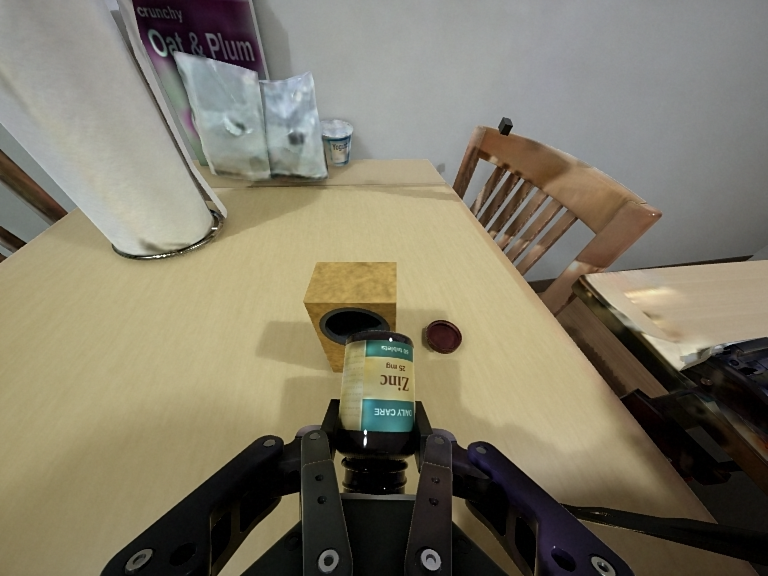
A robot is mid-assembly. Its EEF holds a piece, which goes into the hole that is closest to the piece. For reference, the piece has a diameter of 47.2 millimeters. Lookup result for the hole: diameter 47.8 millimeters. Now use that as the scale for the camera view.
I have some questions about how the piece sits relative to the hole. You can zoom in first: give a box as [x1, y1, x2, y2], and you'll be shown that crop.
[240, 246, 570, 576]
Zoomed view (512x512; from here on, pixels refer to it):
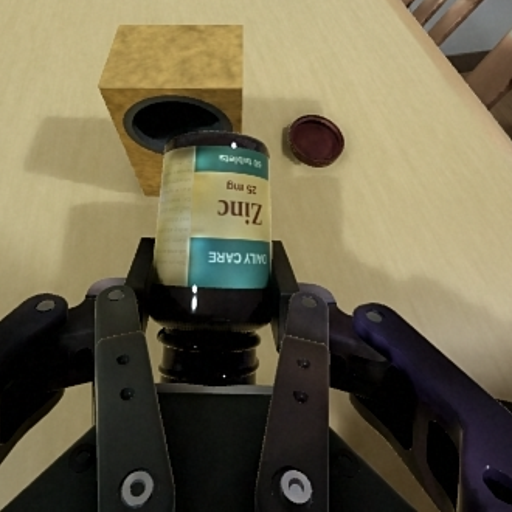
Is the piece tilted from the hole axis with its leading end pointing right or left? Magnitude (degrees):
left, 2 deg
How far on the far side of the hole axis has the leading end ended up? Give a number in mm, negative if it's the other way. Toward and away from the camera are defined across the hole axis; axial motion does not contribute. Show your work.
Leading end at (217, 144), hole at (178, 129)
Gap along the axis ≈ 17.6 mm
Pushed straight in, it lands at (218, 113)
Its miss has a component of 19.8 px towards the camera
Scale that way ≈ 1.14 px/mm
Offset = 19.8 / 1.14 = 17.4 mm
Answer: -17.4
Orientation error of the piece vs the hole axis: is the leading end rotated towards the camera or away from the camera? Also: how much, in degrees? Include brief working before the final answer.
If it were straight, the piece would be seen about 59° from end-on
It's seen about 74° from end-on
Its tail end leans 74 - 59 = 15° away from the camera, so its leading end points towards the camera
Answer: towards, 15 deg
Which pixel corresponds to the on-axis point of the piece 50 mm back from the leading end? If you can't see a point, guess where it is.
(212, 269)
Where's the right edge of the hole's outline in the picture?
(223, 133)
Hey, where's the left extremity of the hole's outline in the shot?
(131, 125)
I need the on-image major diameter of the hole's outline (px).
92 px
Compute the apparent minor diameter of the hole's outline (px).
51 px
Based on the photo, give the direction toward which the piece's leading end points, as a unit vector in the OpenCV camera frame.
[0.03, -0.88, 0.47]
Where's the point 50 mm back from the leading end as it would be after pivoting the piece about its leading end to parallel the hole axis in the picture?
(210, 263)
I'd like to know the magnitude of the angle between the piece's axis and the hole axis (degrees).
16 deg
